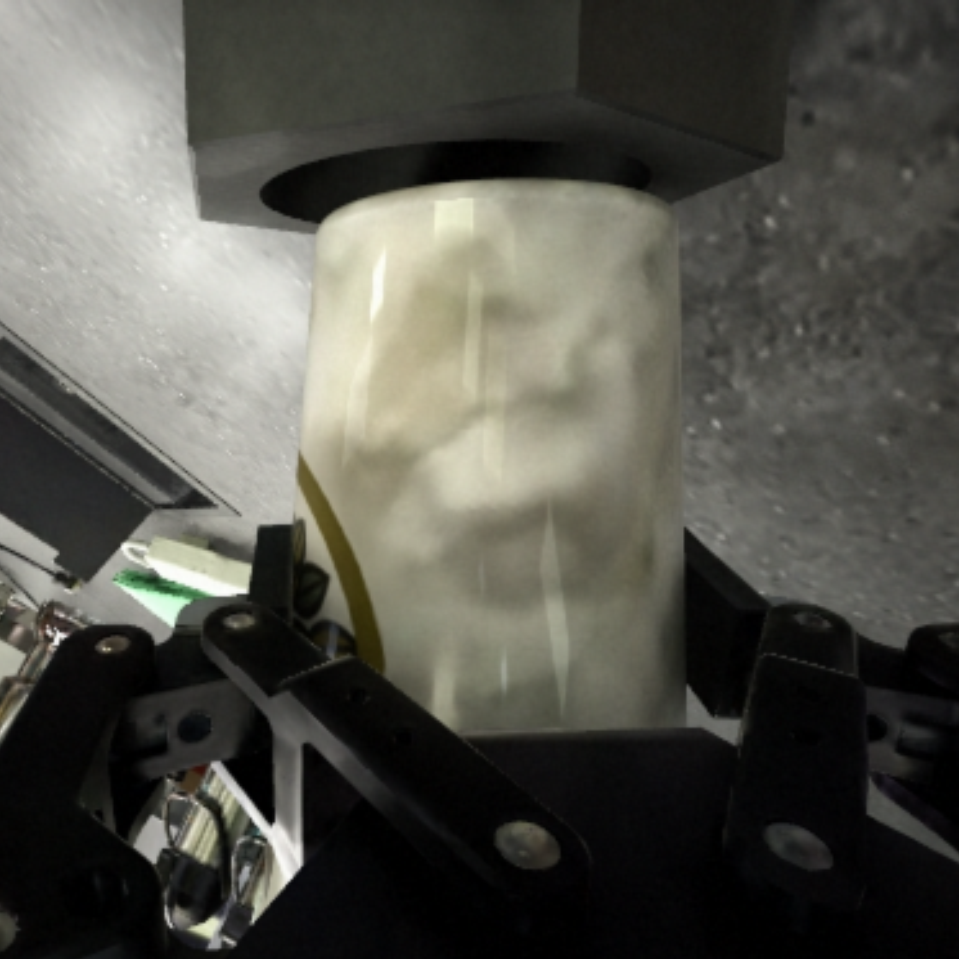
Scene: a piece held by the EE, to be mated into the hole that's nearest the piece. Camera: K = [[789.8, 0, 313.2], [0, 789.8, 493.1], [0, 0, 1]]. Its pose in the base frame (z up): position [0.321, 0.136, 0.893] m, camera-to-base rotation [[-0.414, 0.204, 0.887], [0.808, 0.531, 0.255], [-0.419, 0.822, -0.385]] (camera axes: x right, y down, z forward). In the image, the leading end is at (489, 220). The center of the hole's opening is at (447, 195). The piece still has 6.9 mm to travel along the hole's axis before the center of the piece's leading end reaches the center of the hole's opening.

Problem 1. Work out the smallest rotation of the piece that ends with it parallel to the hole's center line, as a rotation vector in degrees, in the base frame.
[-1, 1, 0]

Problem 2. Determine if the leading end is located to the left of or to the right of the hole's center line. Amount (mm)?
8 mm right

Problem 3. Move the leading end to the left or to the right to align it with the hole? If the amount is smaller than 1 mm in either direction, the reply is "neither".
Left

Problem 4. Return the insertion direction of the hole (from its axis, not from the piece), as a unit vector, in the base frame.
[-0.33, -0.57, -0.75]

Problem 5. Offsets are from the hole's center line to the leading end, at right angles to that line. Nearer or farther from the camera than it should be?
nearer

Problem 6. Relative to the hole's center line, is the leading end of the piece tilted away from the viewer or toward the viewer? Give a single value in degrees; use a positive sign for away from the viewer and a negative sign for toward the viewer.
1

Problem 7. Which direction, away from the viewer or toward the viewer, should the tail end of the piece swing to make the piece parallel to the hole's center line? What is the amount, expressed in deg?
1° away

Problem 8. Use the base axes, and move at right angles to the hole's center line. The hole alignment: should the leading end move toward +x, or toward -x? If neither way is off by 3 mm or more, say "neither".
+x
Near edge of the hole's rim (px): (442, 141)
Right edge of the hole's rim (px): (647, 185)
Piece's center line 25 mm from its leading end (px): (484, 353)
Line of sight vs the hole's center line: 78°
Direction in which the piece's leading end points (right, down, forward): [0.01, -0.99, -0.13]
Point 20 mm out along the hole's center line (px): (446, 297)
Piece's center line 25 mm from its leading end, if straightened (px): (486, 353)
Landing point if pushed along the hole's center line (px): (490, 181)
